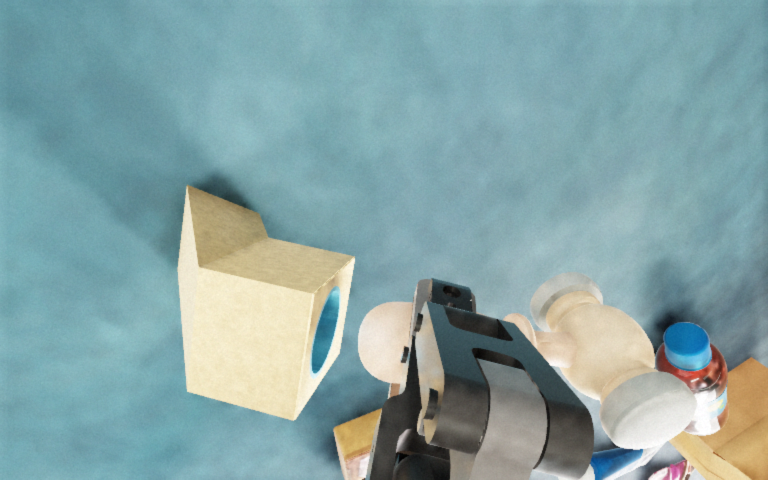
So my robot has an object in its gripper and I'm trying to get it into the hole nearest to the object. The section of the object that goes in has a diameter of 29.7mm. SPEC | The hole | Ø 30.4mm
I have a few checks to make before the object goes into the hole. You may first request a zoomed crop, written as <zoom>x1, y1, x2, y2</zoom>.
<zoom>170, 10, 640, 480</zoom>
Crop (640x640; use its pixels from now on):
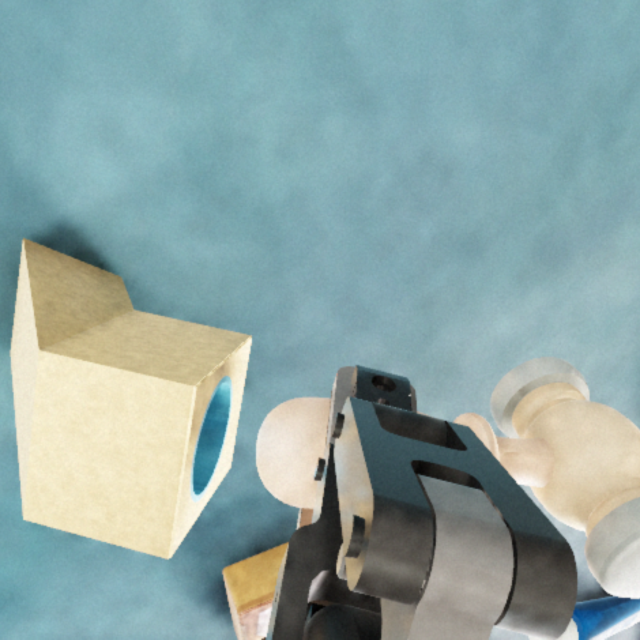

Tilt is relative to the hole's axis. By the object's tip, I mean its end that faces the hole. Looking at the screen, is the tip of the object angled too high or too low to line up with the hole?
Too low

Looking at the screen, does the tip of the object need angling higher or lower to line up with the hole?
Higher

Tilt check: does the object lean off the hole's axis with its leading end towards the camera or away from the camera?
Towards

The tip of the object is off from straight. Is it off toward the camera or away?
toward

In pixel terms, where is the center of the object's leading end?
x=258, y=449

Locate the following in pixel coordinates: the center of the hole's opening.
x=212, y=437

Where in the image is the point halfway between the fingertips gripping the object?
x=356, y=443

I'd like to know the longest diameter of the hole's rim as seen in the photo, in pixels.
116

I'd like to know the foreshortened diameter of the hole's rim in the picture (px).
25

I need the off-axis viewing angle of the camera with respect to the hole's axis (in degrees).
78

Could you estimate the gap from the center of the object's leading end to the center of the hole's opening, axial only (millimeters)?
12.3

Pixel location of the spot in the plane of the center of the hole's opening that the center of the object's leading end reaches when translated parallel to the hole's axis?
x=214, y=438

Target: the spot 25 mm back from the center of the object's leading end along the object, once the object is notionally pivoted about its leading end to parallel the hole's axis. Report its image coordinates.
x=349, y=471
